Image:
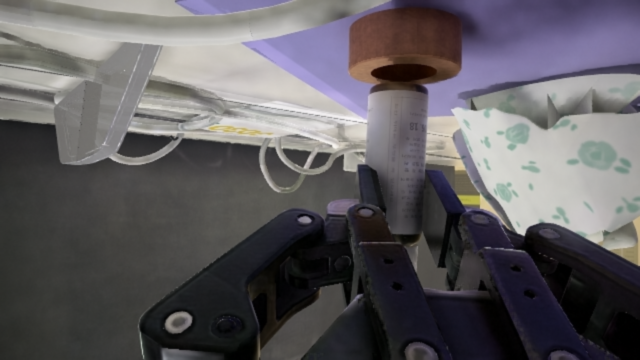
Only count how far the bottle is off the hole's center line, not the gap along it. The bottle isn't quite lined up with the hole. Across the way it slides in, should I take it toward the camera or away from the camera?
toward

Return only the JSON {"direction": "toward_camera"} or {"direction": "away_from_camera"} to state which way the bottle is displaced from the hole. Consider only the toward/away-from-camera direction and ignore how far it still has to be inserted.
{"direction": "away_from_camera"}

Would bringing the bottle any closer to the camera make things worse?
No

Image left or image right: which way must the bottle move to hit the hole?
Image right

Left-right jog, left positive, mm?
-1.7 mm

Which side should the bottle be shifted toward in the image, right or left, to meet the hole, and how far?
Right, 1.7 mm

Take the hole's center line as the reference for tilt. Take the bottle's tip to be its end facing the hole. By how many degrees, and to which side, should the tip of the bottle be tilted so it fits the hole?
2° to the left

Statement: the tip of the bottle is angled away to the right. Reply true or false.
true
